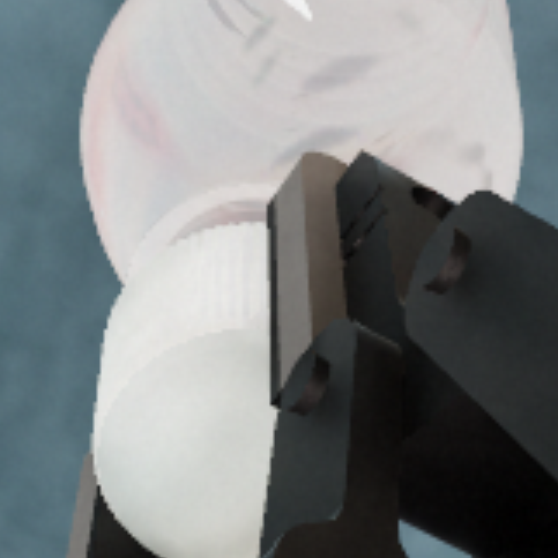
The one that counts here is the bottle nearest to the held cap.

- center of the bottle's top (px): [260, 316]
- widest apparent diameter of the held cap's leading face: 303 px
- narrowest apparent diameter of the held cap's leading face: 252 px
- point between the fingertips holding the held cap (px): [275, 373]
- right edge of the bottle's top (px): [399, 347]
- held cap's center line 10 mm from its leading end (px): [256, 410]
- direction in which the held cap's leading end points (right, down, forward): [-0.03, -0.37, 0.93]
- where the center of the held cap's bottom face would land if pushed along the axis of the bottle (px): [264, 313]
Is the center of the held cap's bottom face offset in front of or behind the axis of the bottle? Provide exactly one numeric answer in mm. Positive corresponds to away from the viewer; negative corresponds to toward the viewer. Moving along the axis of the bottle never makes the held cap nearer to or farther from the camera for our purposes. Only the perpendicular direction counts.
0
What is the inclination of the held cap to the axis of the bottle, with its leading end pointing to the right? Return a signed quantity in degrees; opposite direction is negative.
-7.5
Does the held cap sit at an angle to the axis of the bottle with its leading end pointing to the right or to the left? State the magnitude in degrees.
7.5° left
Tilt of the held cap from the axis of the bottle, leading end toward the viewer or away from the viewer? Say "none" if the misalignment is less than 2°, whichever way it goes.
toward
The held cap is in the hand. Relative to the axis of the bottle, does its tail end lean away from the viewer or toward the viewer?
away
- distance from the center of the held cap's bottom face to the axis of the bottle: 1 mm
